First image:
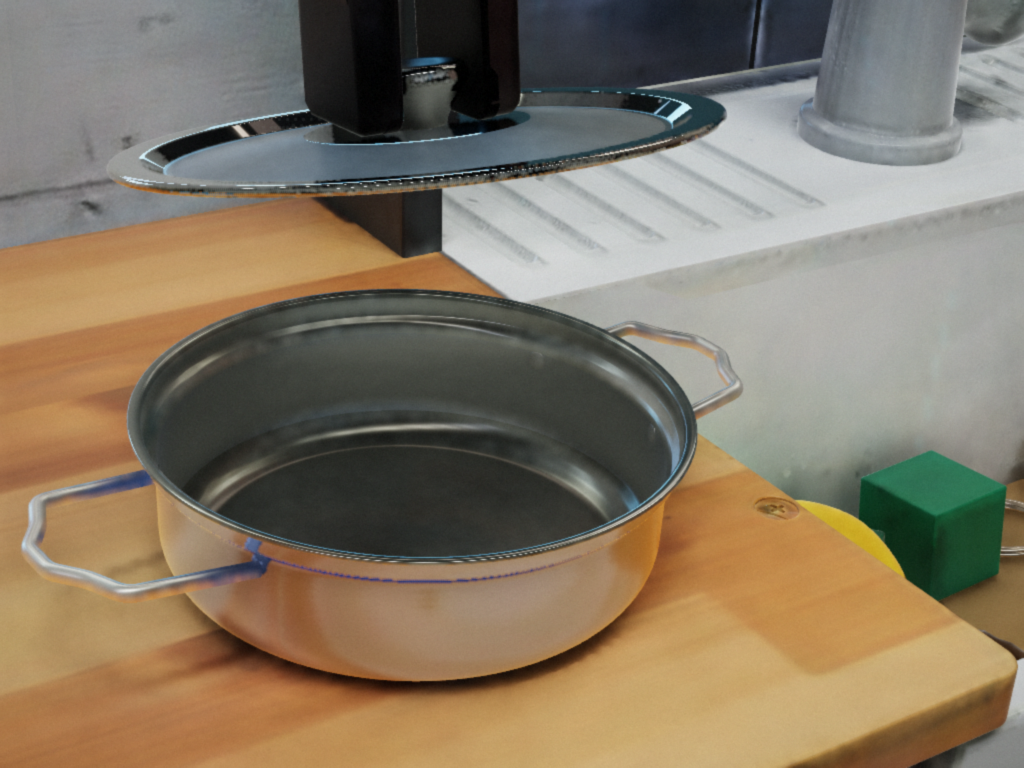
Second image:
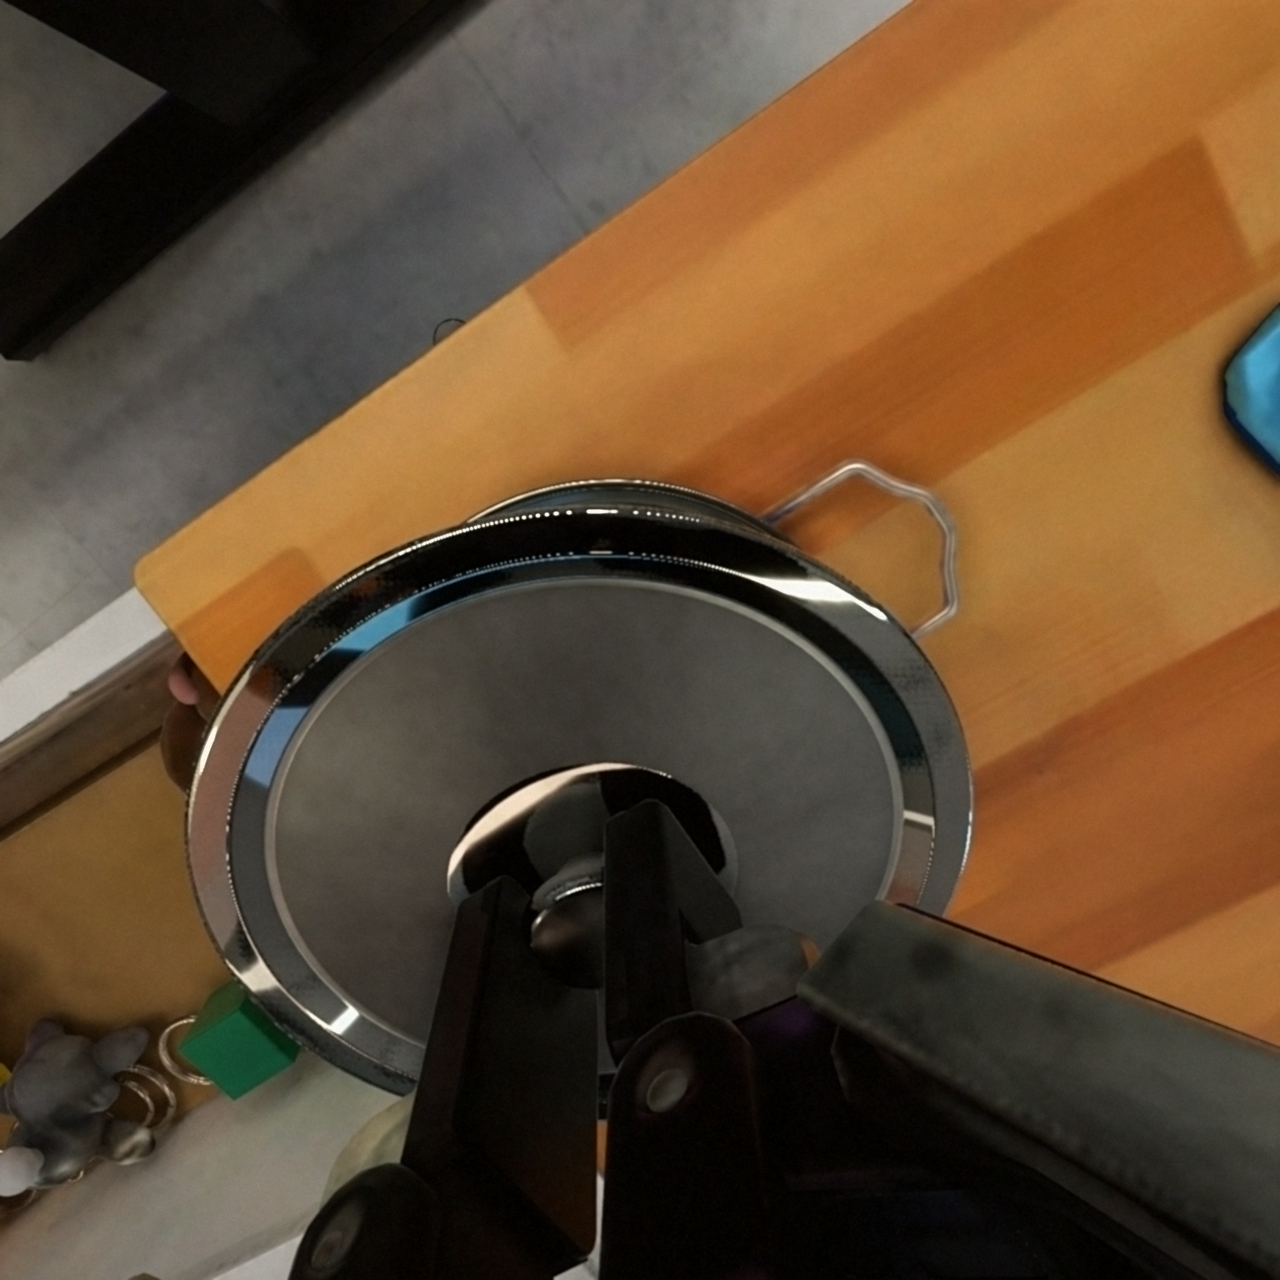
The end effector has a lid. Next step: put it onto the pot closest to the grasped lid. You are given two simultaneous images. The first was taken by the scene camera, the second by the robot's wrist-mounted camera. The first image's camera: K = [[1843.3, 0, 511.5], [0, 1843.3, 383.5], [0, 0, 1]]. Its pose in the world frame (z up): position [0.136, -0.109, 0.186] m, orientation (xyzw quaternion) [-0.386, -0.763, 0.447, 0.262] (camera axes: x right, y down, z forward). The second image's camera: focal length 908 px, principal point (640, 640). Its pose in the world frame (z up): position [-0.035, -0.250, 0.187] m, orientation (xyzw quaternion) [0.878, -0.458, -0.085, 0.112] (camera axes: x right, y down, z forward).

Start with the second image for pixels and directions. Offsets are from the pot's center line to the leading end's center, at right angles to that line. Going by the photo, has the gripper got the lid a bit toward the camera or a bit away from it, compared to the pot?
A bit toward the camera, 5.8 mm.
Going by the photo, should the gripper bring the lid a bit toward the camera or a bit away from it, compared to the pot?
A bit away from the camera, 5.8 mm.
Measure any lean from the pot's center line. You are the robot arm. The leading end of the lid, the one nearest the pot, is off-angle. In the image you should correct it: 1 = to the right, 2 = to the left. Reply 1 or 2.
1
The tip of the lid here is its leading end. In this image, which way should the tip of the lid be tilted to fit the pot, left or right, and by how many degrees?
Right, 9.7 degrees
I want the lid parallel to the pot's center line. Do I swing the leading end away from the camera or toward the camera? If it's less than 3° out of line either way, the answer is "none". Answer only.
away
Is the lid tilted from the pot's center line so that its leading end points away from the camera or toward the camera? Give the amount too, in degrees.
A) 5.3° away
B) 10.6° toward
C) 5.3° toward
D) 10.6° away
B
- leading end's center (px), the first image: (418, 149)
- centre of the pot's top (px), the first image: (414, 406)
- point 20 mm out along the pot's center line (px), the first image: (418, 304)
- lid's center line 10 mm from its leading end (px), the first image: (412, 87)
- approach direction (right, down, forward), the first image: [-0.05, 0.89, 0.46]
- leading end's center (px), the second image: (594, 860)
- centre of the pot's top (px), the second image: (616, 750)
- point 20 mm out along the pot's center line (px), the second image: (608, 798)
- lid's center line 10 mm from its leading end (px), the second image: (597, 916)
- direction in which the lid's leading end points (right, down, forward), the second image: [-0.09, -0.47, 0.88]
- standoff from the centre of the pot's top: 50.3 mm
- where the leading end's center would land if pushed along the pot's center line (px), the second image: (620, 721)
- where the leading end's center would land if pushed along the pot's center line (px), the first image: (409, 422)
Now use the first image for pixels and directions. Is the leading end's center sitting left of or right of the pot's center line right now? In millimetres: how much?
0.8 mm left
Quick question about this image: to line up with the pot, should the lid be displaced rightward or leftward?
It should be displaced rightward.
